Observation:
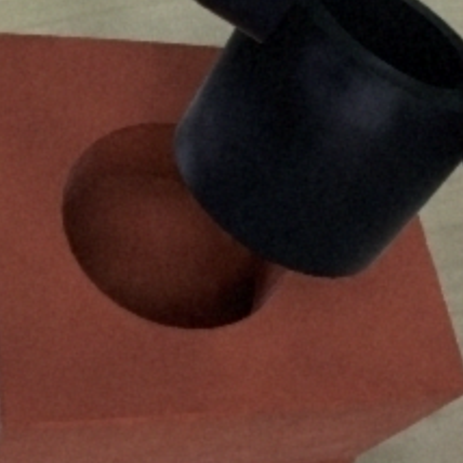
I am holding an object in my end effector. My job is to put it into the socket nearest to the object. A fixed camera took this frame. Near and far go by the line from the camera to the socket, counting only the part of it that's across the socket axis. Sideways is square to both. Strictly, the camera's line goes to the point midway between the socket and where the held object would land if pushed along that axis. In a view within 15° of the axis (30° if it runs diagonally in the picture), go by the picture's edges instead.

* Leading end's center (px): (283, 183)
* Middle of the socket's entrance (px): (181, 219)
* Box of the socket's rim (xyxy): [62, 122, 291, 328]
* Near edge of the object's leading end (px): (246, 249)
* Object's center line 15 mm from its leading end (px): (380, 48)
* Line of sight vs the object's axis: 57 degrees
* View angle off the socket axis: 35 degrees
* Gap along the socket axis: 14 mm
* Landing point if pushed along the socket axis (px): (228, 258)
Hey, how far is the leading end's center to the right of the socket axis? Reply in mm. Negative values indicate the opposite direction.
6
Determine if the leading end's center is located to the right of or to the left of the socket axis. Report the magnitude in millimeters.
Right, 6 mm
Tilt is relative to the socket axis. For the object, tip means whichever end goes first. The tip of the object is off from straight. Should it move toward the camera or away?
away
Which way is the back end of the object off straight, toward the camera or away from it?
Away from the camera, by 16°.
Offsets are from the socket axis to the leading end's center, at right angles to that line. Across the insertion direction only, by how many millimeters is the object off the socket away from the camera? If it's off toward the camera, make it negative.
-1 mm
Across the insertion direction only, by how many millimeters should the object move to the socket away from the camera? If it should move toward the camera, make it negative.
+1 mm
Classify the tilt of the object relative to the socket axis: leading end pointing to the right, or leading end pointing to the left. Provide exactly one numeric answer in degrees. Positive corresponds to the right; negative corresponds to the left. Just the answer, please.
-1
